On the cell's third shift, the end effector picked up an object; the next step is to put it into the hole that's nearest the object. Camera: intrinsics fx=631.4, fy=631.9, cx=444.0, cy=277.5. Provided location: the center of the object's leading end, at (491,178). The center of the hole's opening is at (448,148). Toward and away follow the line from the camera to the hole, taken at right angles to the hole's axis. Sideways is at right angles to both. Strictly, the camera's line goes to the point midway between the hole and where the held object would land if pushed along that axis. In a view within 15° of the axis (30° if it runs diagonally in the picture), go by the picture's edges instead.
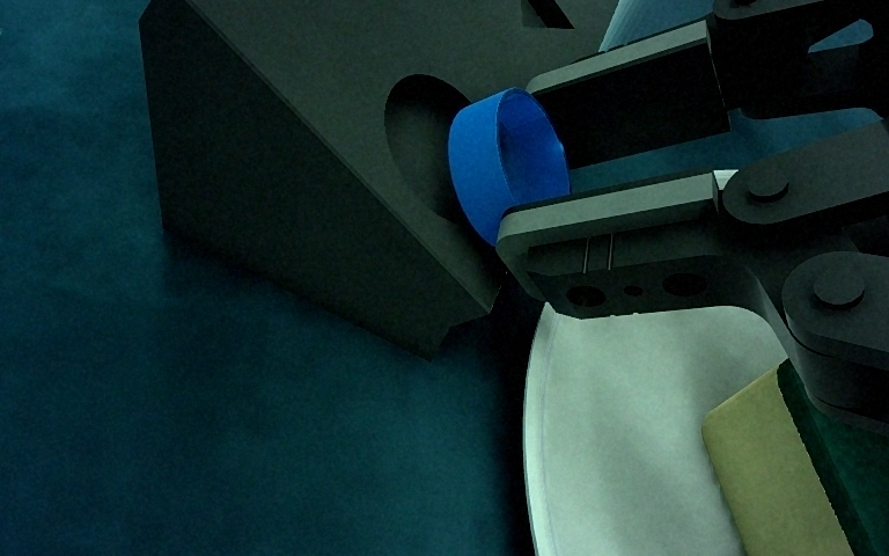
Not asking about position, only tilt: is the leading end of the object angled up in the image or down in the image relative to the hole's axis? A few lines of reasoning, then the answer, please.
Leading end at (491,178)
10 mm back along its center line: (534,164)
If it were straight, that would be at (528,158)
The difference has a component of 7.9 px down in the image
At about 5.17 px/mm, that's 7.9 / 5.17 = 1.5 mm
Its back end leans asin(1.5 / 10) = 9° that way, so its leading end points up in the image
=> Up
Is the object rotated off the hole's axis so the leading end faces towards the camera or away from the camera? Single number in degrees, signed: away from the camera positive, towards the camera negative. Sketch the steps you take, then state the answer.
If it were straight, the object would be seen about 55° from end-on
It's seen about 62° from end-on
Its back end leans 62 - 55 = 7° away from the camera, so its leading end points towards the camera
=> -7
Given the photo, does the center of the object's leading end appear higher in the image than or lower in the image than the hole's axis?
Lower
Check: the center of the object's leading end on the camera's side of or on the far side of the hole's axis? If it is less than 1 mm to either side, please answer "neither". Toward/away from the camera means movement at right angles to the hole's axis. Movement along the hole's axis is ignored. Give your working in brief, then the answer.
Leading end at (491,178), hole at (448,148)
Gap along the axis ≈ 3.7 mm
Pushed straight in, it lands at (478,185)
Its miss has a component of 8.2 px away from the camera
Scale that way ≈ 2.95 px/mm
Offset = 8.2 / 2.95 = 2.8 mm
=> Far side
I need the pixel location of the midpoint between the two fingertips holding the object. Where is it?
(559,182)
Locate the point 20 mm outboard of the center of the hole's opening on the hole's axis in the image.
(523,102)
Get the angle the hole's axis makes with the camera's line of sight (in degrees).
53
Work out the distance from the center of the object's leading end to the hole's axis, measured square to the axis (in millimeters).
9.9
